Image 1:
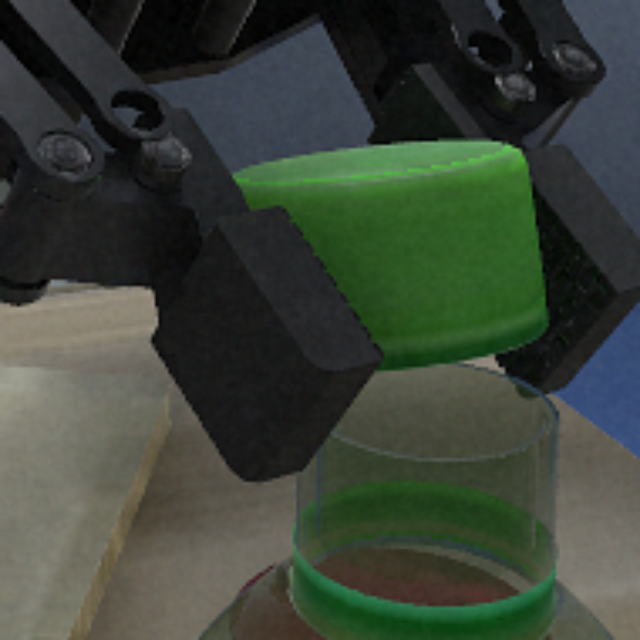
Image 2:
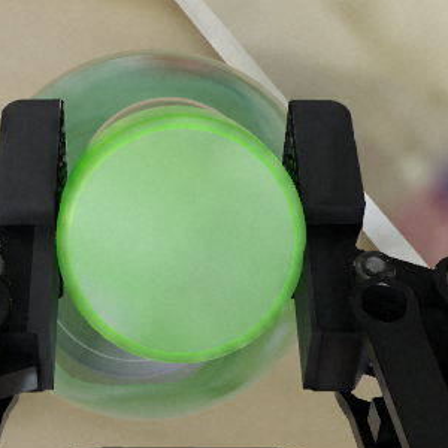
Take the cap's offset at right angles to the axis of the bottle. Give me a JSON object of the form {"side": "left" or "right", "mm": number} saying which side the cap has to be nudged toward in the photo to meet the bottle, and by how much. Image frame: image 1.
{"side": "right", "mm": 4.2}

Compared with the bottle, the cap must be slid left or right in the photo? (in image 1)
Right

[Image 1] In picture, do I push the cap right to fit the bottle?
Yes

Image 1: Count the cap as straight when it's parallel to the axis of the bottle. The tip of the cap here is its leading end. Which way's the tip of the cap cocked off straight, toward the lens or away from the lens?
Toward

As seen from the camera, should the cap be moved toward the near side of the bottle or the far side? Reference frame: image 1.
near

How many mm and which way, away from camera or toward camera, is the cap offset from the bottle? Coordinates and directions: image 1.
3.5 mm away from the camera.

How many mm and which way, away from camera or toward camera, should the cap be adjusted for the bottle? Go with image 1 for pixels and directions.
3.5 mm toward the camera.

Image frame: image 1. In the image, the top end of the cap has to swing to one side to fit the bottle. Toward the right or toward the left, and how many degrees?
Toward the right, 9°

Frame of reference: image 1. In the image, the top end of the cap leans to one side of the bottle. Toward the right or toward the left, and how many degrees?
Toward the left, 9°

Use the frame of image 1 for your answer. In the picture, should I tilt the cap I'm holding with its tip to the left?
Yes
